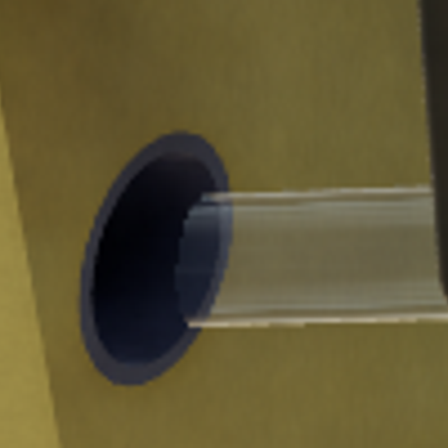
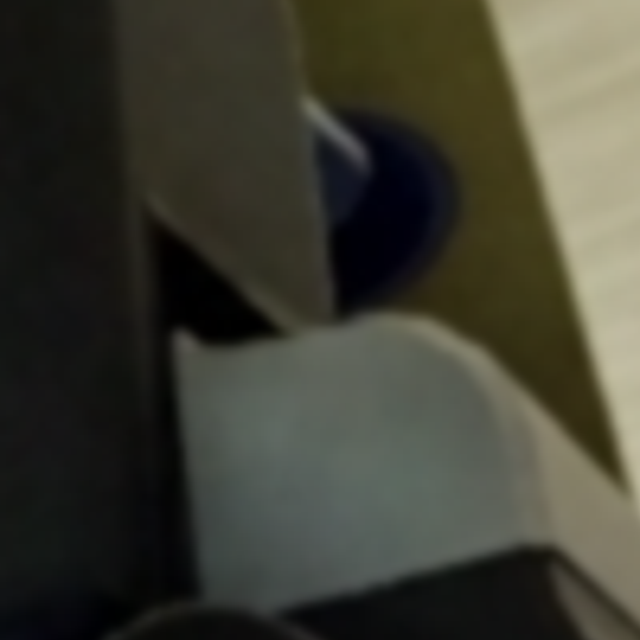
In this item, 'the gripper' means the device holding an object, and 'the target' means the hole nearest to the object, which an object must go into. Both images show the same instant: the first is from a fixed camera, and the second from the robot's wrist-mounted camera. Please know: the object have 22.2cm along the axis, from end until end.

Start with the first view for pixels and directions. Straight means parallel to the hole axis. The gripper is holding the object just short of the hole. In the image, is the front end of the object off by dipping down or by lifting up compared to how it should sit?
down
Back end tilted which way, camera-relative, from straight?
Away from the camera.
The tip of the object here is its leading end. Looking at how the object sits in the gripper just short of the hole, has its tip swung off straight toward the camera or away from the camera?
Its tip has swung 11° toward the camera.
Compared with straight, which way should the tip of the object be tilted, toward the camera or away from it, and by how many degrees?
Away from the camera, 11°
